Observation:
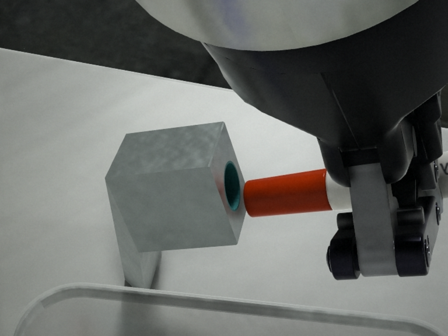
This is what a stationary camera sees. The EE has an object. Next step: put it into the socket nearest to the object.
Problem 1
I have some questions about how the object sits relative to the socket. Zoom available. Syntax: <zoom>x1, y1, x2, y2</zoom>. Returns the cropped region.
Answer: <zoom>170, 110, 380, 320</zoom>
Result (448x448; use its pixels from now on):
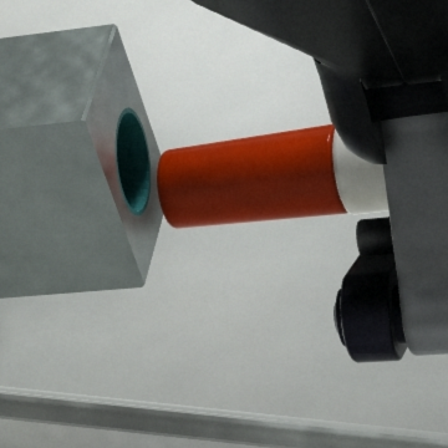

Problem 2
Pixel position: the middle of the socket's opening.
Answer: (133, 161)

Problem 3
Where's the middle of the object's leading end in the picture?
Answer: (169, 189)

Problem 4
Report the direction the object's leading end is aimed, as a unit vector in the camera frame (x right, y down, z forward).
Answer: [-0.92, 0.13, 0.36]

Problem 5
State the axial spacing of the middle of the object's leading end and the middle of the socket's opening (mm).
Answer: 3.5

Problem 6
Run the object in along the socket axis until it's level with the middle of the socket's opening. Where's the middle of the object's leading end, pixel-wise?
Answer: (152, 191)

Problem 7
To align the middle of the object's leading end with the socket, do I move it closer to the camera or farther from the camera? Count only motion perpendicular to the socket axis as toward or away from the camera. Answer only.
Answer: closer

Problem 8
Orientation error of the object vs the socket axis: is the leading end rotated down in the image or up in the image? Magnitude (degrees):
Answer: 1° down

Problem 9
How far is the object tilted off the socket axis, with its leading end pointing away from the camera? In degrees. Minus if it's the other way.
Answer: 2

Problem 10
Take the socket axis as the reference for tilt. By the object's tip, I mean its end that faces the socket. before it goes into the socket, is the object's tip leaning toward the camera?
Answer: no

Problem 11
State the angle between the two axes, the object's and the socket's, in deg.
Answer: 3
